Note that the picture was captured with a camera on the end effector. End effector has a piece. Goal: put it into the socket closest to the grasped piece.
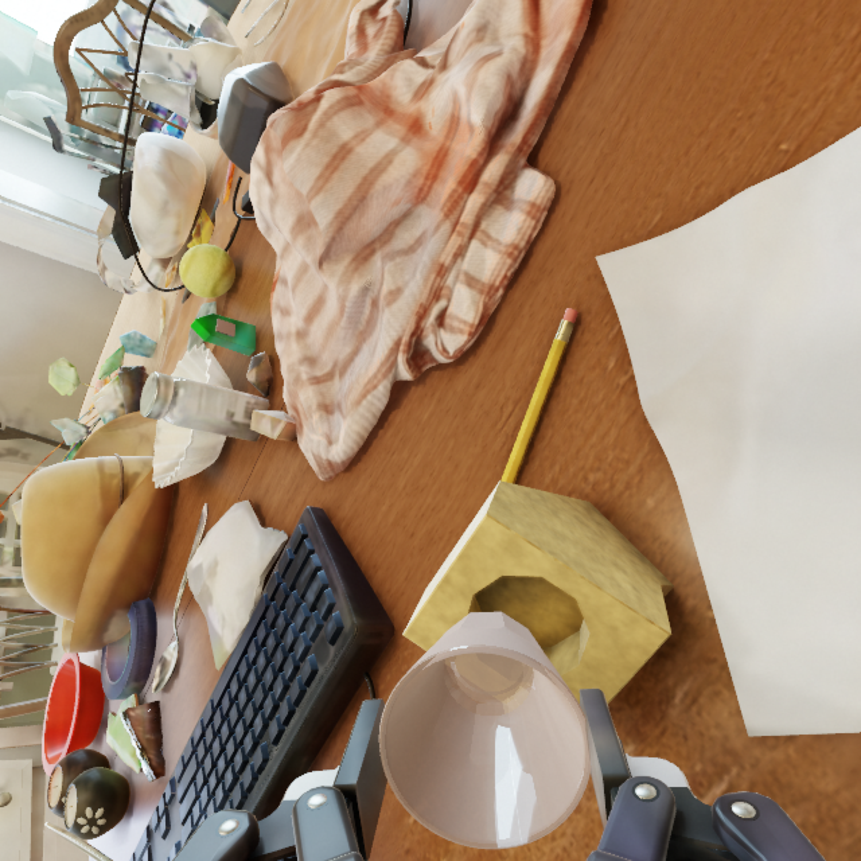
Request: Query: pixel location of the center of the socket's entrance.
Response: [525, 630]

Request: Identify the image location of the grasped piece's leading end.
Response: [489, 656]

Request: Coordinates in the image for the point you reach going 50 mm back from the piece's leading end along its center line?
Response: [484, 734]

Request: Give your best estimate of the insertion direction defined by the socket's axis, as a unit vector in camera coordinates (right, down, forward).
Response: [0.24, -0.25, 0.94]

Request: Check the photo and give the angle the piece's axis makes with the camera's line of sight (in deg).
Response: 25°

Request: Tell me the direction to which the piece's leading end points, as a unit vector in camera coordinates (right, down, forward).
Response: [0.12, -0.08, 0.99]

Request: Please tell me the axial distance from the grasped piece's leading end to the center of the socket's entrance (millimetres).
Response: 16 mm

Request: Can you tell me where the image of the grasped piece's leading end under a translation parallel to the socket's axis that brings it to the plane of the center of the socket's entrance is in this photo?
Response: [495, 631]

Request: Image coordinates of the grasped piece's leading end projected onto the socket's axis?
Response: [521, 655]

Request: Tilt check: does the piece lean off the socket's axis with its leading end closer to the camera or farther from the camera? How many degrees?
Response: farther, 11°

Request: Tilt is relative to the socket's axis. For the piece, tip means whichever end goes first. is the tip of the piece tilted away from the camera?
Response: yes

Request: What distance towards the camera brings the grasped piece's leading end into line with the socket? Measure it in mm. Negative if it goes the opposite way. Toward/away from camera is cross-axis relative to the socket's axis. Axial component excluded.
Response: 4

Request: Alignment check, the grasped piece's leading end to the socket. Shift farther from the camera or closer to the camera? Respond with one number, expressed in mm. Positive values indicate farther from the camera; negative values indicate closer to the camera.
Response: -4

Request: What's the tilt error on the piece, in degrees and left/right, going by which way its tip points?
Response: 5° left

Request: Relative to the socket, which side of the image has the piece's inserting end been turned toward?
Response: Left

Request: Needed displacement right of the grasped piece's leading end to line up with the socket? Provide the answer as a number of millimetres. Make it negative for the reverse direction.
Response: 11

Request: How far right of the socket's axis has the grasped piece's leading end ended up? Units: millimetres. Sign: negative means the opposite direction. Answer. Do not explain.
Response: -11

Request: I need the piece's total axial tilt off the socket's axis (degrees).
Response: 12°
